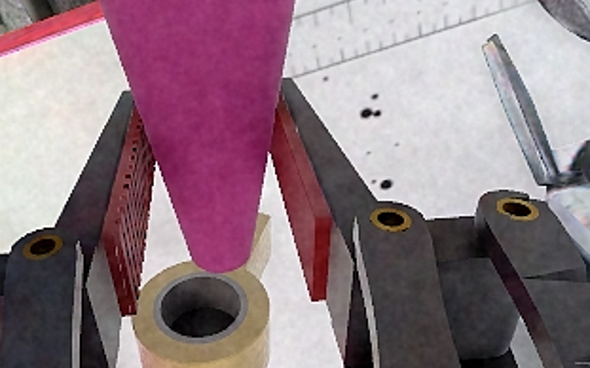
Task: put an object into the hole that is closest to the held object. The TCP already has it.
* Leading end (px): [220, 249]
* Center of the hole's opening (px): [200, 305]
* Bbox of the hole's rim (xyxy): [160, 276, 240, 337]
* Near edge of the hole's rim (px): [202, 337]
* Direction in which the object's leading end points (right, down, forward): [0.07, 0.77, 0.63]
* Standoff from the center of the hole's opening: 26.8 mm
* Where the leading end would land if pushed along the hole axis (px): [224, 303]
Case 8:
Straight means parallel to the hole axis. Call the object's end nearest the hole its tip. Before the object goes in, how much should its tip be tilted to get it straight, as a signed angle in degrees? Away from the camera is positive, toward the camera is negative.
-5°
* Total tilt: 5°
